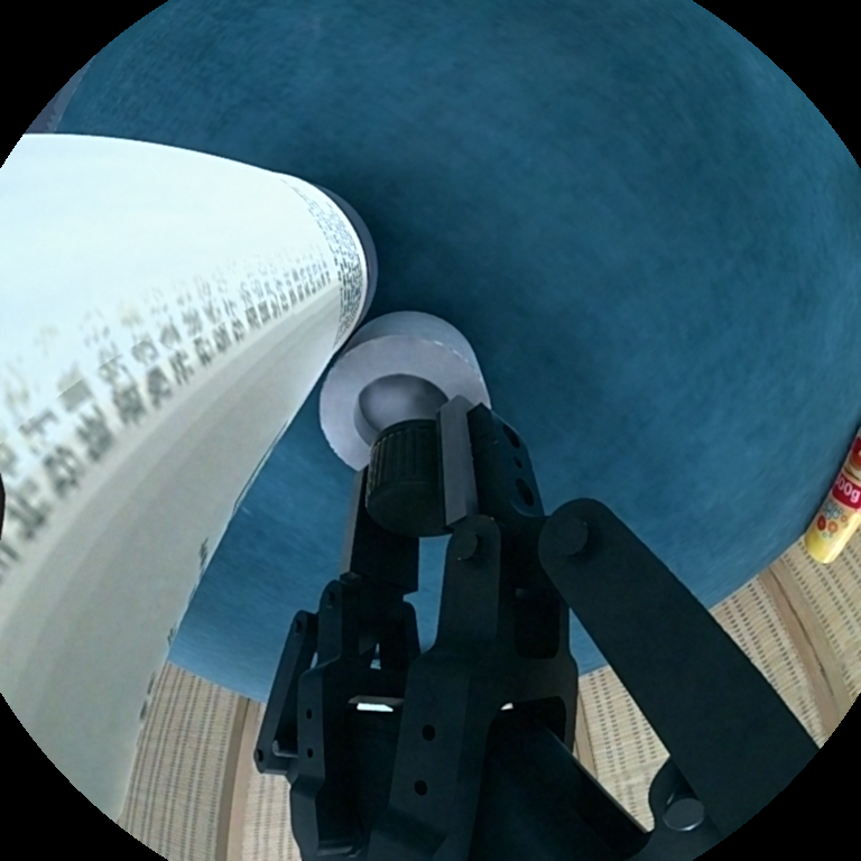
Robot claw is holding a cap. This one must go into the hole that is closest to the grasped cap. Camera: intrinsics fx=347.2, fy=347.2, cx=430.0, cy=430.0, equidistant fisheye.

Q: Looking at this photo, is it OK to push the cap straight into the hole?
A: No. Tilt the cap's tail end 12 deg toward the camera, pivoting on its leading end. Shift the cap 6.6 mm left and 4.2 mm toward the camera. Then slide it straight in.
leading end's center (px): (423, 456)
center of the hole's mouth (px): (403, 420)
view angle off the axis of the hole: 31 deg
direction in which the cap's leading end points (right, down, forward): [-0.02, -0.70, 0.71]
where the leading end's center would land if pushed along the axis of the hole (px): (423, 432)
